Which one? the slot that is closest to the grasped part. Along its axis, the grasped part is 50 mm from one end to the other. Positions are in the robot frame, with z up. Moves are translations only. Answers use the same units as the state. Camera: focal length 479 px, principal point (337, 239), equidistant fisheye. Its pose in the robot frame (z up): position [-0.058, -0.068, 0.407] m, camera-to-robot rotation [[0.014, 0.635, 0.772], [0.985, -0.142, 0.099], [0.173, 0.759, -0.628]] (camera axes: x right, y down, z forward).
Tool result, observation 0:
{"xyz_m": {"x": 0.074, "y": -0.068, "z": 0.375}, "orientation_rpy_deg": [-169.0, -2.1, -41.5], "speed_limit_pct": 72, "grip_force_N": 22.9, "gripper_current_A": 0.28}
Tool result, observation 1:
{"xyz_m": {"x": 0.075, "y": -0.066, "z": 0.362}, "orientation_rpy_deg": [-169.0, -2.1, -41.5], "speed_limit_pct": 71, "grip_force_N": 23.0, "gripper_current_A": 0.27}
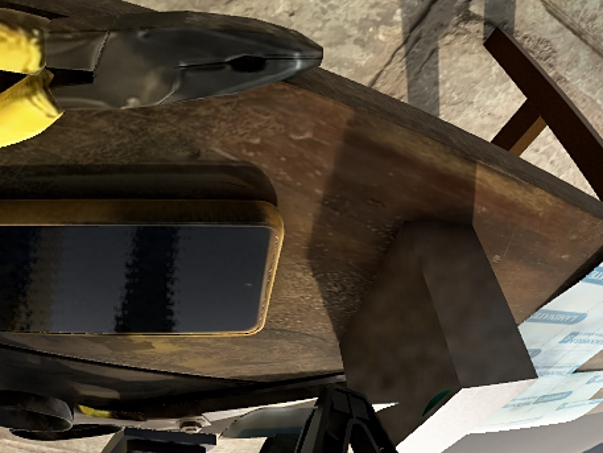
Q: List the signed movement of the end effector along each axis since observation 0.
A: {"x": 0.001, "y": 0.002, "z": -0.013}
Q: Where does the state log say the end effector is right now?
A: {"x": 0.075, "y": -0.066, "z": 0.362}
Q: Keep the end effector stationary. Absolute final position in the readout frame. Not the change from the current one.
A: {"x": 0.075, "y": -0.066, "z": 0.362}
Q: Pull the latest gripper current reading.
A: 0.27 A
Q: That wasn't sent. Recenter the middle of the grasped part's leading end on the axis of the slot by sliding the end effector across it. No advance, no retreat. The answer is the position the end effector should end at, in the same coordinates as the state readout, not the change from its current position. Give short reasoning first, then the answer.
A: Now at {"x": 0.075, "y": -0.066, "z": 0.362}
Move by {"x": 0.008, "y": -0.002, "z": -0.006}
x: 0.075 + 0.008 = 0.083
y: -0.066 - 0.002 = -0.068
z: 0.362 - 0.006 = 0.356
Answer: {"x": 0.083, "y": -0.068, "z": 0.356}
